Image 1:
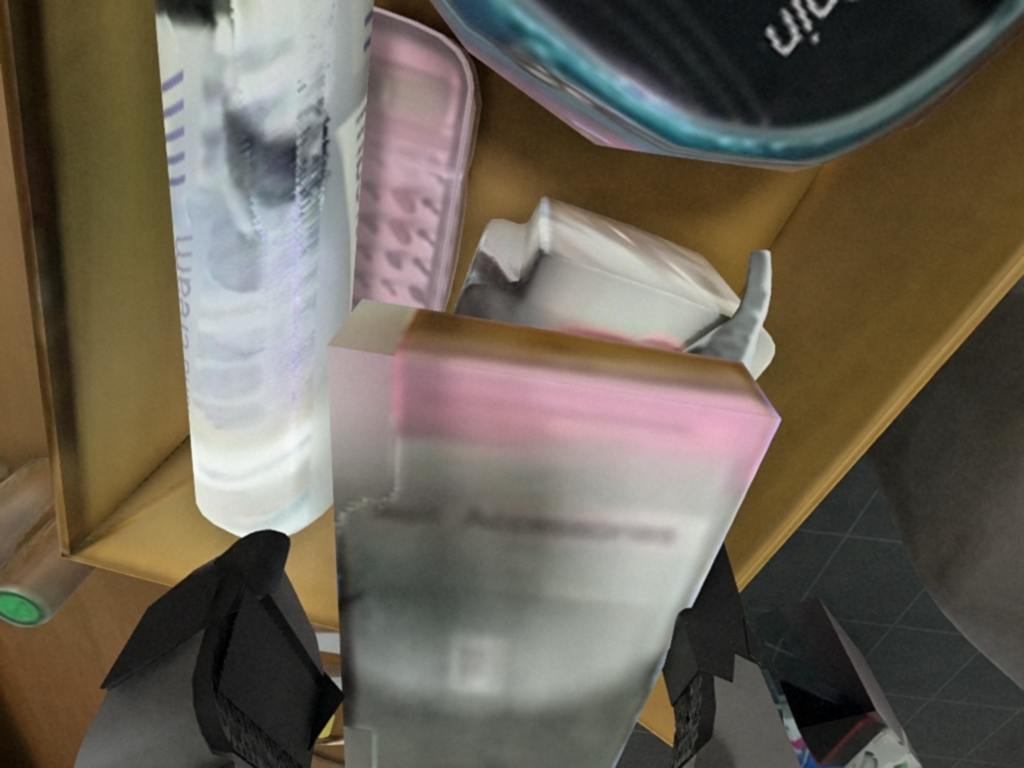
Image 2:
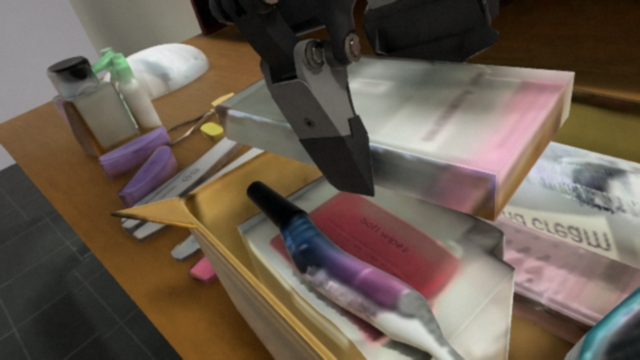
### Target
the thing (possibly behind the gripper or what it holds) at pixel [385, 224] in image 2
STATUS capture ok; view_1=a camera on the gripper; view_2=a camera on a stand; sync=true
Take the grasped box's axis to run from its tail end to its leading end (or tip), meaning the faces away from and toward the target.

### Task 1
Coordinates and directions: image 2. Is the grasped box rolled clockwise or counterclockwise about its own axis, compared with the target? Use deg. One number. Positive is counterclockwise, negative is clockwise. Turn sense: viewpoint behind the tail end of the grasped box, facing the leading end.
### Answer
13
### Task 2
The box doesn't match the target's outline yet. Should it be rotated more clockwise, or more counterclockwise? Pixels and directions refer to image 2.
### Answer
It should be rotated more clockwise.
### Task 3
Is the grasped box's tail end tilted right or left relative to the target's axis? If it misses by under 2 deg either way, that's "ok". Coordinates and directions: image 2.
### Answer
ok
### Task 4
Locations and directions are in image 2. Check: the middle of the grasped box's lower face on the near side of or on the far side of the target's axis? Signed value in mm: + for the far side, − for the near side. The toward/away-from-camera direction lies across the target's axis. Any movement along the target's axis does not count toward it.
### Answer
-2.6
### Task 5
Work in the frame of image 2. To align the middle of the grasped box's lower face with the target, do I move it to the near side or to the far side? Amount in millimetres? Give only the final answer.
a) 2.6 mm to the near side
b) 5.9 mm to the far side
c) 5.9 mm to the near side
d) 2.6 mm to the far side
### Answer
d
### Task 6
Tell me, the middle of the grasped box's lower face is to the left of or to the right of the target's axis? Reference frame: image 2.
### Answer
right
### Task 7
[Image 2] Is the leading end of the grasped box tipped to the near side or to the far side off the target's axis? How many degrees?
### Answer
0 deg
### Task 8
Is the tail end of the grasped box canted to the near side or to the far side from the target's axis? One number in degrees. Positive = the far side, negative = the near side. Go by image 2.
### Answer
0
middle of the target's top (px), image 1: (513,444)
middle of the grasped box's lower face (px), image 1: (504,583)
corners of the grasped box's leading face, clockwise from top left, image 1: (362,298), (745,355), (586,745), (361,717)
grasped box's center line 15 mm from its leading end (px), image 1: (500,638)
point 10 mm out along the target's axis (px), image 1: (512,462)
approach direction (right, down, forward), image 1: [0.05, -0.50, 0.86]
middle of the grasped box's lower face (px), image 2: (377,128)
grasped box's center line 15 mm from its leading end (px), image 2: (372,99)
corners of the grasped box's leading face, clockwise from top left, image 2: (227,139), (314,79), (568,115), (498,223)
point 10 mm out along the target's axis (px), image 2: (383,210)
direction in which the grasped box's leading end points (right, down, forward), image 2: [0.21, 0.79, 0.58]
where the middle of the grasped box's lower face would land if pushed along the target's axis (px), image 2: (391,226)
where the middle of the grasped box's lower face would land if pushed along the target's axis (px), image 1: (516,435)
